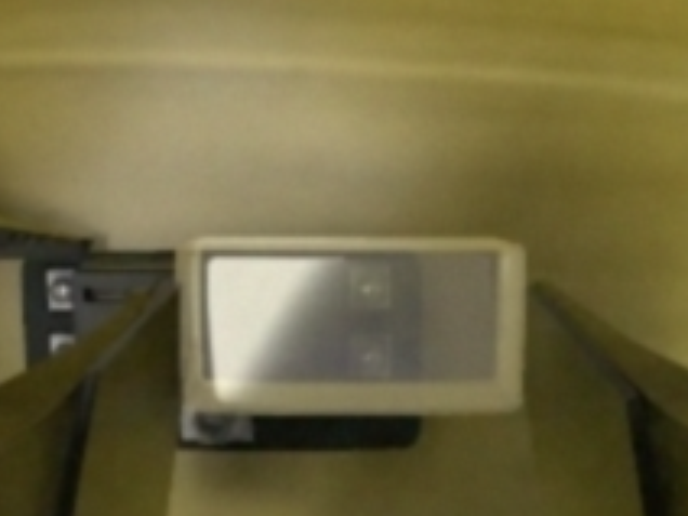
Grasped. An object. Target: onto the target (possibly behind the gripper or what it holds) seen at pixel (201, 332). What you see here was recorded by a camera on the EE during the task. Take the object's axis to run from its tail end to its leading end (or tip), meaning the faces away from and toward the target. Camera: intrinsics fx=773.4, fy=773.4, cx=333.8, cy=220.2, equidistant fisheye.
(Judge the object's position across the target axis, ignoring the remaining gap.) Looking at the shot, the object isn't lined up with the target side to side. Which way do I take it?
Left
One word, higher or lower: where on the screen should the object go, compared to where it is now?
lower
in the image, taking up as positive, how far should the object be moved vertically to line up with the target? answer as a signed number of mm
-5 mm
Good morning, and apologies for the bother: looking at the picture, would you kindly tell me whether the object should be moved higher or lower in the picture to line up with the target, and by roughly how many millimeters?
Lower, by 5 mm
